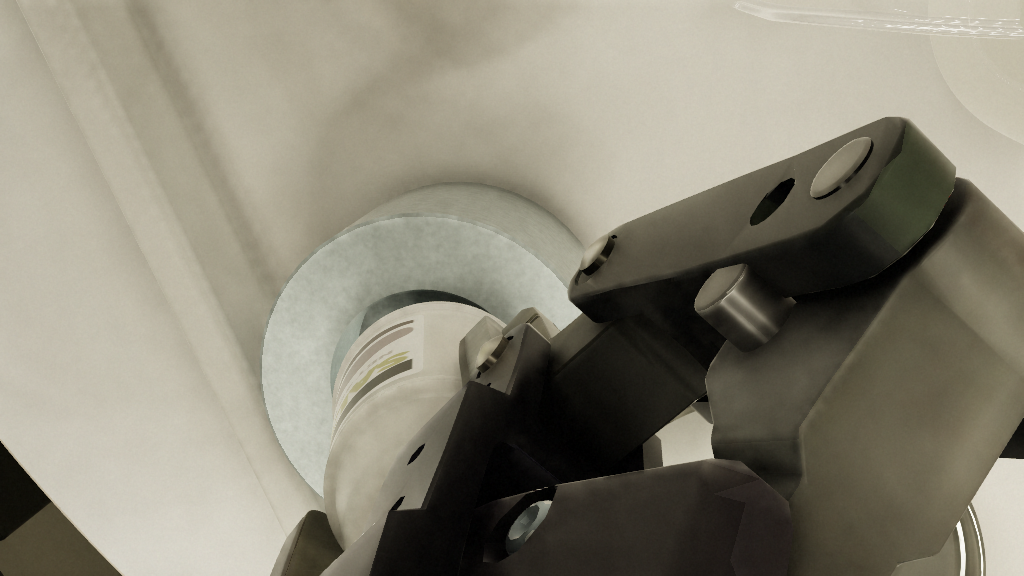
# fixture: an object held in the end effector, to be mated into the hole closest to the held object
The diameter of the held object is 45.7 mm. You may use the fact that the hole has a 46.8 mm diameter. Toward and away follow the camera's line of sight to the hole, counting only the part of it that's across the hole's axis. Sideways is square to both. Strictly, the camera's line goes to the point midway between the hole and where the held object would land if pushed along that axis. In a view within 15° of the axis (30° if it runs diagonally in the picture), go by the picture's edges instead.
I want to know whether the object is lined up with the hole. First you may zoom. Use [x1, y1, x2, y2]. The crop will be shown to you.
[180, 136, 620, 576]
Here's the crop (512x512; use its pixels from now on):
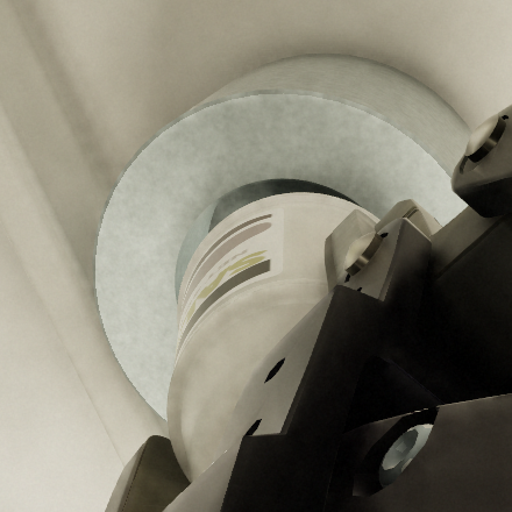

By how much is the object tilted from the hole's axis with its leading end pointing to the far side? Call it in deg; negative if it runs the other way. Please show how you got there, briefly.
Leading end at (301, 311)
10 mm back along its center line: (301, 327)
If it were straight, that would be at (290, 332)
The difference has a component of 8.9 px to the near side
At about 5.1 px/mm, that's 8.9 / 5.1 = 1.7 mm
Its back end leans asin(1.7 / 10) = 10° that way, so its leading end points to the far side
So: 10

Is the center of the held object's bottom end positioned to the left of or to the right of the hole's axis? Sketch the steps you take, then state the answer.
Leading end at (301, 311), hole at (289, 292)
Gap along the axis ≈ 10.9 mm
Pushed straight in, it lands at (312, 290)
Its miss has a component of 19.3 px right
Scale that way ≈ 5.05 px/mm
Offset = 19.3 / 5.05 = 3.8 mm
So: right

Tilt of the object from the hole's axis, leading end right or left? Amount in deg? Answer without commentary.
left, 8°

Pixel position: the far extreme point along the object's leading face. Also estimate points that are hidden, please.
(247, 415)

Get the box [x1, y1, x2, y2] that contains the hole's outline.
[174, 178, 406, 400]

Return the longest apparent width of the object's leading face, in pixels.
244 px

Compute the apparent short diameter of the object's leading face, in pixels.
233 px

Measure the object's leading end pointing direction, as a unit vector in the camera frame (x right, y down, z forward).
[-0.08, -0.17, 0.98]
